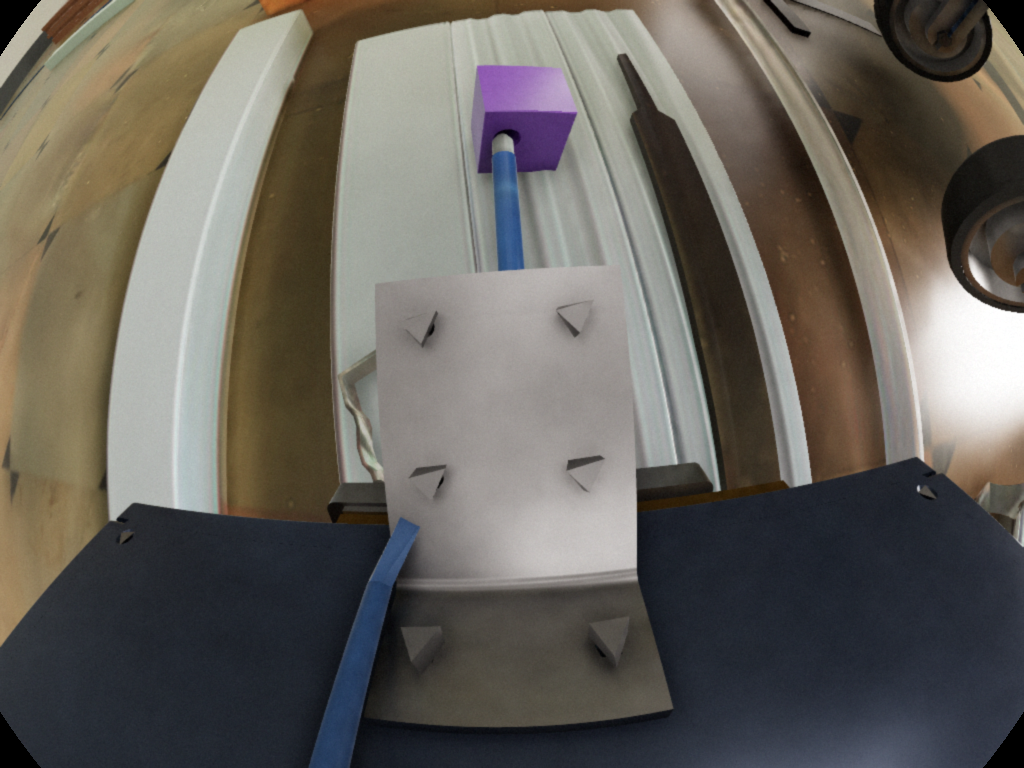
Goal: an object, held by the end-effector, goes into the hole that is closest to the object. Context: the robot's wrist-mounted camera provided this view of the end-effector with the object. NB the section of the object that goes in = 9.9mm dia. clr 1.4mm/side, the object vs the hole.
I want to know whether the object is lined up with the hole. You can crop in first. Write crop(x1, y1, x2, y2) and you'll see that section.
crop(430, 100, 550, 220)
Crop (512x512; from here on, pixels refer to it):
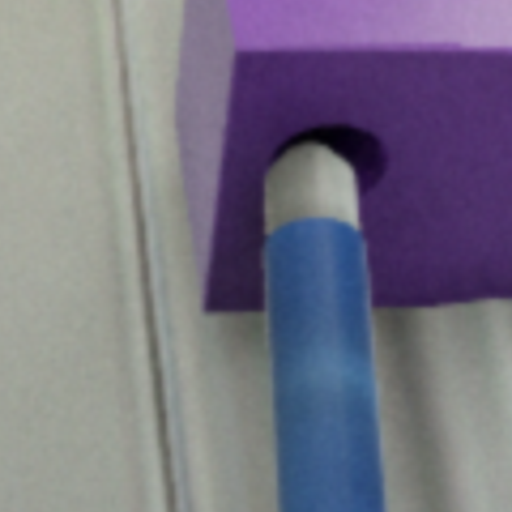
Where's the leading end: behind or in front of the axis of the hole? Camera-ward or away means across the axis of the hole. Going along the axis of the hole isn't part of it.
In front
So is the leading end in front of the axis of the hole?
Yes
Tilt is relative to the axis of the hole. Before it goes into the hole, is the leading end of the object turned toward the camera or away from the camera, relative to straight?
toward
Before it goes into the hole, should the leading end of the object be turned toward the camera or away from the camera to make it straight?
away
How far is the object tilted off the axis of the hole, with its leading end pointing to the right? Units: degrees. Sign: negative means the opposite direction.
5
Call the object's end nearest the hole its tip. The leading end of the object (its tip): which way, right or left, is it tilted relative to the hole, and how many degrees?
Right, 5°
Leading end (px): (308, 158)
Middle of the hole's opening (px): (327, 166)
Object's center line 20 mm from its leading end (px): (318, 311)
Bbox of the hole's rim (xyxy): [266, 125, 389, 205]
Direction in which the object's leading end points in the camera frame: [-0.06, -0.99, 0.11]
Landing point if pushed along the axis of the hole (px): (304, 141)
